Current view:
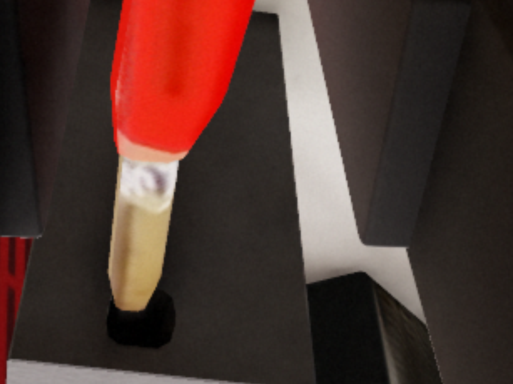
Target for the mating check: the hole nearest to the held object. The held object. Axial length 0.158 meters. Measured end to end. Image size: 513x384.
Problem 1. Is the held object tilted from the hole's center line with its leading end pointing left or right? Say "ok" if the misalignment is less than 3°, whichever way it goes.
right
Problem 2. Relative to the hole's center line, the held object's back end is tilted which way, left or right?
left
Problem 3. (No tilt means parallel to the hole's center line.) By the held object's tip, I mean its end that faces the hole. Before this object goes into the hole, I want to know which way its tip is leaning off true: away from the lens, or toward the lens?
Toward the lens
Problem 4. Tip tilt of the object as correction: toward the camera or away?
As correction, the tip should be tilted 6° away from the camera.
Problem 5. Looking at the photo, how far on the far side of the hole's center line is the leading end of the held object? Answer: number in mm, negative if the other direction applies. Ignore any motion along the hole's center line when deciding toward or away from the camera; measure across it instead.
1.5
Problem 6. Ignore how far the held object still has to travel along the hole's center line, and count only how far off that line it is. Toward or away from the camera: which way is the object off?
Away from the camera
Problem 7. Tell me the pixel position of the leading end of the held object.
(131, 297)
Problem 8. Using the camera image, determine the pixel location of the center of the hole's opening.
(140, 316)
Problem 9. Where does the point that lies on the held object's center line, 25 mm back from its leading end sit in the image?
(140, 208)
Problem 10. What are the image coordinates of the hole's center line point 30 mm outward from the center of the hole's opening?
(164, 235)
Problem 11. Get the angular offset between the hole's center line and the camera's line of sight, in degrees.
19°
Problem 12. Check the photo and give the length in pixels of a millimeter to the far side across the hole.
7.1
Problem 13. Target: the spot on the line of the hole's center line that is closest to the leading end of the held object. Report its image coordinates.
(141, 313)
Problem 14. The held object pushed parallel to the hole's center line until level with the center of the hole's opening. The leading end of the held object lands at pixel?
(130, 300)
